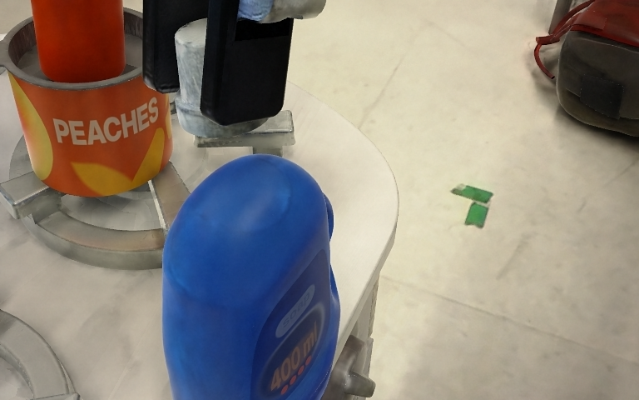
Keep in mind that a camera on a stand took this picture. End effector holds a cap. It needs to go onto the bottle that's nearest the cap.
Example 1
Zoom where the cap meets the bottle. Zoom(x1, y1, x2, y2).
zoom(140, 40, 300, 200)
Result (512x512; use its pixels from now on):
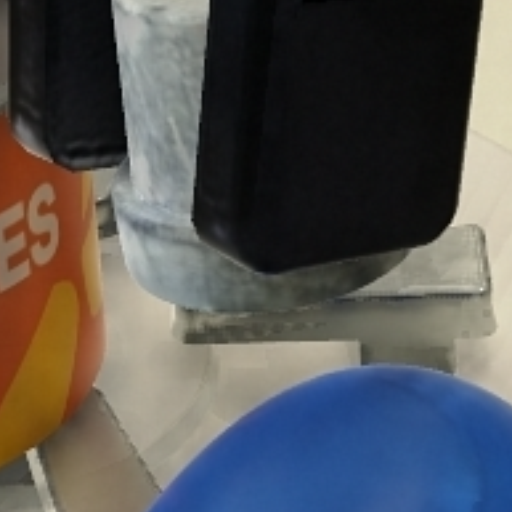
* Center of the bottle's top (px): [357, 431]
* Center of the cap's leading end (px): [275, 240]
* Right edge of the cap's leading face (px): [423, 221]
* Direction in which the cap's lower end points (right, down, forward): [0.08, 0.82, 0.57]
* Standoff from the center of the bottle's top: 18.2 mm
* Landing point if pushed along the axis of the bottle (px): [288, 399]
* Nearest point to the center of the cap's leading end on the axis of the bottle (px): [347, 272]
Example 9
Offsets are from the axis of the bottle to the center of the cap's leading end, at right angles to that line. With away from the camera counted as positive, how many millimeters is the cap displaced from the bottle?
4.8 mm
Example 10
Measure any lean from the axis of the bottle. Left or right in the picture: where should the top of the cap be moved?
Right
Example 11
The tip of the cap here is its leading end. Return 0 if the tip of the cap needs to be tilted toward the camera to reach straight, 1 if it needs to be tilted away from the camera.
1
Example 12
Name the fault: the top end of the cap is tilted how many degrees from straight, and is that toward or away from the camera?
11.0 degrees away from the camera
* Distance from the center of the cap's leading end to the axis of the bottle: 7.6 mm
